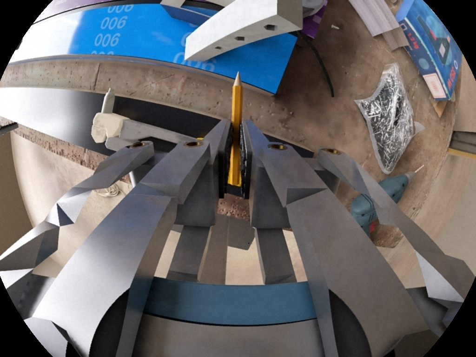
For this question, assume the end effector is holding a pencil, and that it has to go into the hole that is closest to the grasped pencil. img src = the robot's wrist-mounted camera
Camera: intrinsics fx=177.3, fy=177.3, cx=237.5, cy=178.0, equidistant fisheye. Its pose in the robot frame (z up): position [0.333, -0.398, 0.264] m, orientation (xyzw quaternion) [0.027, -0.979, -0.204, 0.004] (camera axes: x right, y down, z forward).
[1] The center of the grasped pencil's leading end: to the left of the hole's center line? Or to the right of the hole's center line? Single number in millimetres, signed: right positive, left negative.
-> -0.2

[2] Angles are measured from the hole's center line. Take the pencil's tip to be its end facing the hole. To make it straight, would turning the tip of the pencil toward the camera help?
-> Yes

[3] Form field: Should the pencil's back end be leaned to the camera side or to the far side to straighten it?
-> The back end should be leaned 5° to the far side.

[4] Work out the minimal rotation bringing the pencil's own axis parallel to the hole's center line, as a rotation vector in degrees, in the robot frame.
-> [-5, 0, -1]

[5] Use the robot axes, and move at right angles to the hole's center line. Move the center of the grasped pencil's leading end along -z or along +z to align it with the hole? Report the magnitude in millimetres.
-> Hard to tell from this view: probably between 7.0 mm -z and 3.0 mm +z. A closer look or another angle would help.

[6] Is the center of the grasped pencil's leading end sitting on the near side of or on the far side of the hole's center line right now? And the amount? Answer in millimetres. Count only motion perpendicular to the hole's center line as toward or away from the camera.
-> Unclear from this view: probably between 8.0 mm to the near side and 2.0 mm to the far side. I'd look again from closer, or from another side.

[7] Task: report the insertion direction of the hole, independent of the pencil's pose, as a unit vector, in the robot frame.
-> [0.00, -1.00, 0.00]

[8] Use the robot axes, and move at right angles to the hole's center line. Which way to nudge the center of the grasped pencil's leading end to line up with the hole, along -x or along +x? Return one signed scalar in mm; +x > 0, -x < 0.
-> -0.2
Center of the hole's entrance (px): [240, 38]
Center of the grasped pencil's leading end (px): [238, 71]
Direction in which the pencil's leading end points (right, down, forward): [0.03, -0.95, -0.32]
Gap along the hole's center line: 28.6 mm
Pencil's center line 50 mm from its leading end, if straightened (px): [234, 135]
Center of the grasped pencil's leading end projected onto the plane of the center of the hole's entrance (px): [240, 37]
